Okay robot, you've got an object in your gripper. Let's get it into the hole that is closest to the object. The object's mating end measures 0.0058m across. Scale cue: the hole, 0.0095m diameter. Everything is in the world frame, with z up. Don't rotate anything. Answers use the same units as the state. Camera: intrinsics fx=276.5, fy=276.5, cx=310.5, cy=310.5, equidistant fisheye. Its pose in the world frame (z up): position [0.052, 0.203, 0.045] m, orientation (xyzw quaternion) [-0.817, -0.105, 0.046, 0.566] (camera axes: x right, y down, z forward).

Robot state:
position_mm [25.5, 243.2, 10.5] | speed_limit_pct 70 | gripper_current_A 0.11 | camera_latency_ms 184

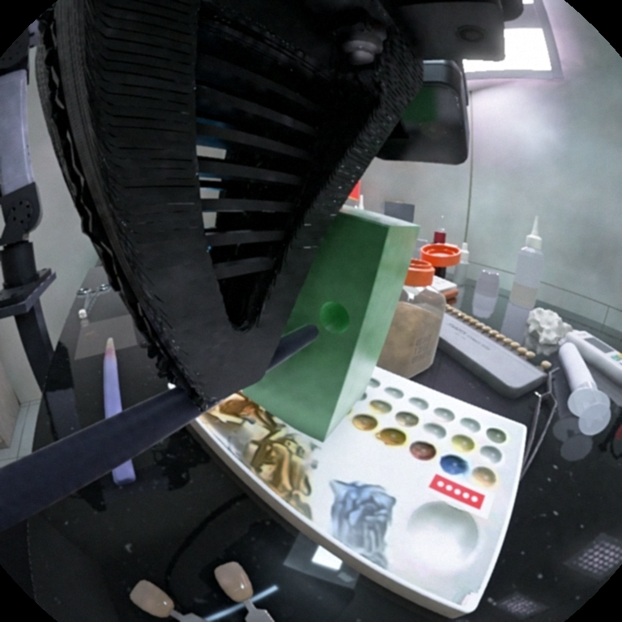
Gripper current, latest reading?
0.11 A
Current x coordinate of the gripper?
25.5 mm
